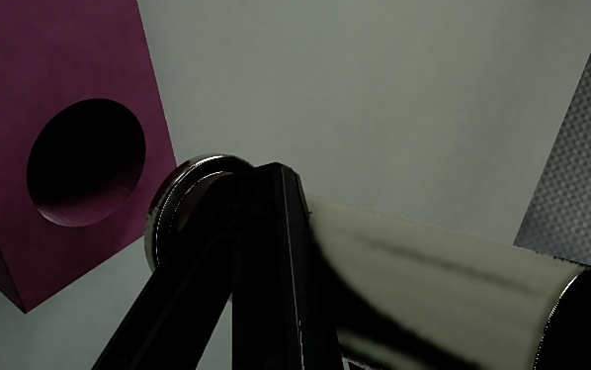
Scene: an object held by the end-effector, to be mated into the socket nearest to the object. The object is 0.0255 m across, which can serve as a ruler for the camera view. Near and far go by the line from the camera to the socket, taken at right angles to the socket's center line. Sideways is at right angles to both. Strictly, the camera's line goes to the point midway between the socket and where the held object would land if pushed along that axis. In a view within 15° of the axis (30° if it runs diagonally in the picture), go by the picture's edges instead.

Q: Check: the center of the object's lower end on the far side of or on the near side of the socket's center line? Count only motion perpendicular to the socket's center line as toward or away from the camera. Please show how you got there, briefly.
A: Leading end at (206, 225), socket at (90, 163)
Gap along the axis ≈ 32.2 mm
Pushed straight in, it lands at (103, 168)
Its miss has a component of 13.7 px to the far side
Scale that way ≈ 4.01 px/mm
Offset = 13.7 / 4.01 = 3.4 mm
So: Far side

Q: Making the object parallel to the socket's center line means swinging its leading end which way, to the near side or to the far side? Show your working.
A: If it were straight, the object would be seen about 48° from end-on
It's seen about 39° from end-on
Its rear end leans 48 - 39 = 9° to the near side, so its leading end points to the far side
So: Near side

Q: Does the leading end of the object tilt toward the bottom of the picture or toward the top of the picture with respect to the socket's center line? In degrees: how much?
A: Down, 5°
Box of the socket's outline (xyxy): [26, 98, 145, 226]
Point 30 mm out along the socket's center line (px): (185, 216)
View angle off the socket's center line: 37°
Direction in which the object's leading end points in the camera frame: [-0.66, -0.12, 0.74]
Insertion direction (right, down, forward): [-0.71, -0.27, 0.64]
